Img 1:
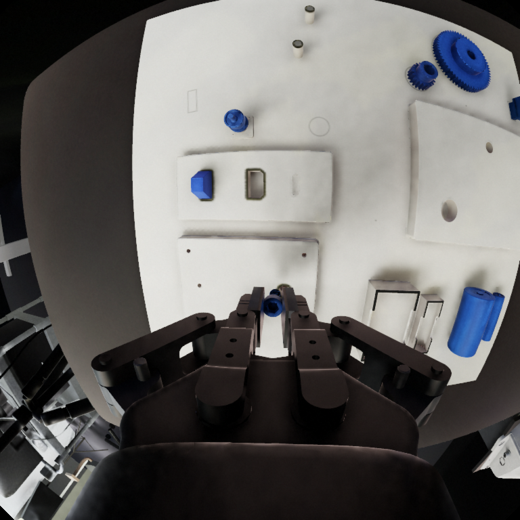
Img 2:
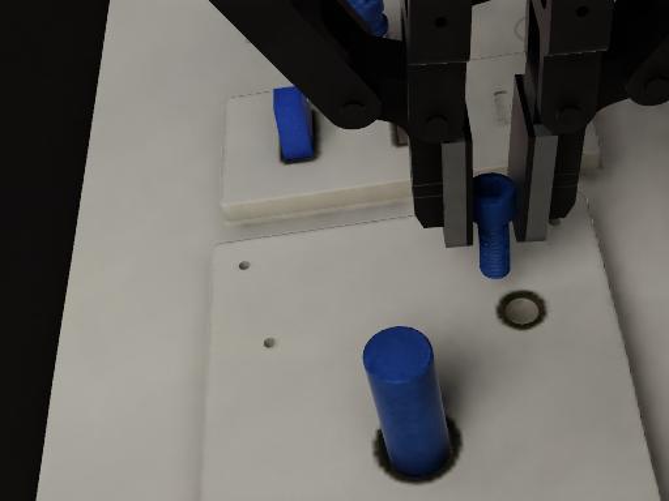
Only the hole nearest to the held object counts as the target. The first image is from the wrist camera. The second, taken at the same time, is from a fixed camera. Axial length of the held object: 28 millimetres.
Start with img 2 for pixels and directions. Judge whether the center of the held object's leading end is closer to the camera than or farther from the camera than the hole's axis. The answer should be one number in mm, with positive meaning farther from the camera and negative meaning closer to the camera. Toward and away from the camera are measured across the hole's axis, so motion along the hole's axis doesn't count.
3.4

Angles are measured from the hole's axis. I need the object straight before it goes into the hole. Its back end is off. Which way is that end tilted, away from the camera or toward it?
Away from the camera.

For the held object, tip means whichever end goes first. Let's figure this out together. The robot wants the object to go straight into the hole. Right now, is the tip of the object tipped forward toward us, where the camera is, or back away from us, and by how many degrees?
Forward toward us, 6.9 degrees.

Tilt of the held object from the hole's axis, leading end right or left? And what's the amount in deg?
left, 1.4°
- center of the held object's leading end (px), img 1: (275, 294)
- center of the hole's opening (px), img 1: (284, 291)
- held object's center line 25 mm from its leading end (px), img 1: (272, 305)
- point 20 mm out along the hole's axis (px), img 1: (282, 302)
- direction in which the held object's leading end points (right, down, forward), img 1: [0.11, -0.16, 0.98]
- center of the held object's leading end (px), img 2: (495, 268)
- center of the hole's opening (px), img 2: (521, 309)
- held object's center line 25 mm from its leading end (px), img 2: (490, 196)
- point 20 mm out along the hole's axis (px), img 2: (518, 263)
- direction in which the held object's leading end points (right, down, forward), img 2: [0.14, 0.73, 0.67]
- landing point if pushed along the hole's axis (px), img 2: (498, 301)
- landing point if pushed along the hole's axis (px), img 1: (276, 286)
